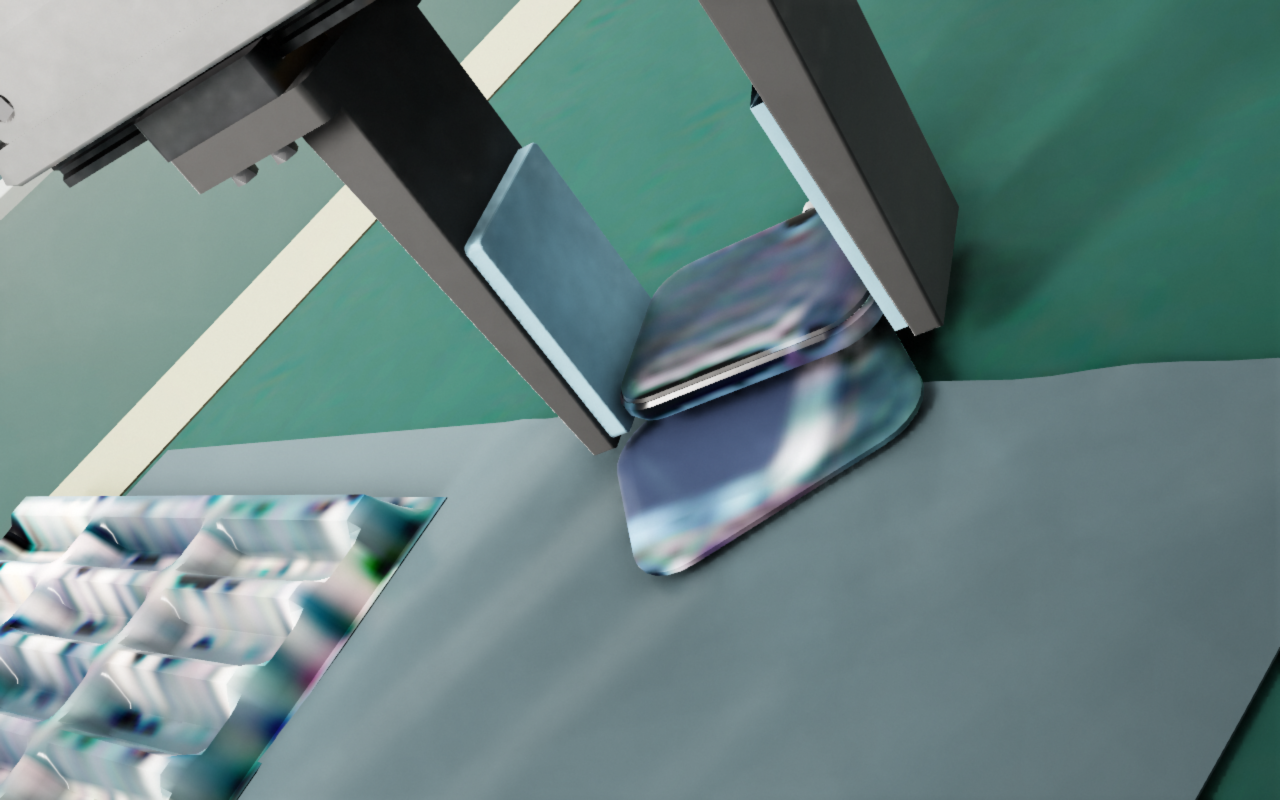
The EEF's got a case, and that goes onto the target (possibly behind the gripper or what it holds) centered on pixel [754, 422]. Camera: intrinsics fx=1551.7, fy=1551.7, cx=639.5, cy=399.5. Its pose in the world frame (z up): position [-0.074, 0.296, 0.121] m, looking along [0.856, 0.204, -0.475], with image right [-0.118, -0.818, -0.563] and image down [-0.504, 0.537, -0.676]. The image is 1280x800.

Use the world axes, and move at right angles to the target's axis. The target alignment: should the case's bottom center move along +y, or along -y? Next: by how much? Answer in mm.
+y, 8.9 mm
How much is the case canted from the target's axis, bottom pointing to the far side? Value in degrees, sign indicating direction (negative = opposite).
-2
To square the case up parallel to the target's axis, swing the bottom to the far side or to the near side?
far side
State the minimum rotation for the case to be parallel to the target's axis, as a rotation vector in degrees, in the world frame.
[0, -2, 0]
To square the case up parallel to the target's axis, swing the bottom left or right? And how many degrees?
right, 1°
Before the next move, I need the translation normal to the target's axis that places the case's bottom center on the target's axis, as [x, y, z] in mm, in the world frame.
[-20.4, 8.9, 0.0]
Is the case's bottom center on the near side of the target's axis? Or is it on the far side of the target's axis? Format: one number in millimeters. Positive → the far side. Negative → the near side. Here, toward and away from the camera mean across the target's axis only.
18.8
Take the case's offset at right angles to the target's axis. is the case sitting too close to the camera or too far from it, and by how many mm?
too far from the camera, 18.8 mm
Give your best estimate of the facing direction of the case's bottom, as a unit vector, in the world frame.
[-0.03, 0.01, -1.00]
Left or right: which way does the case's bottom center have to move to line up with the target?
left
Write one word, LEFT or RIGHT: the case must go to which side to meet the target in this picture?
LEFT
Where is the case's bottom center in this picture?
(772, 312)
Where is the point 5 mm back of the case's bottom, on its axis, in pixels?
(754, 288)
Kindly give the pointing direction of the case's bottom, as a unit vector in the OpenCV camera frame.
[0.56, 0.70, 0.45]
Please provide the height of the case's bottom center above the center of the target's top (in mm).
2.1 mm
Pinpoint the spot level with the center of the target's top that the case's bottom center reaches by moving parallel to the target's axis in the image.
(779, 322)
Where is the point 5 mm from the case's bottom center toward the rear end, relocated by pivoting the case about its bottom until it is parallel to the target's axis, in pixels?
(754, 289)
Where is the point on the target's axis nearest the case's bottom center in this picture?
(747, 412)
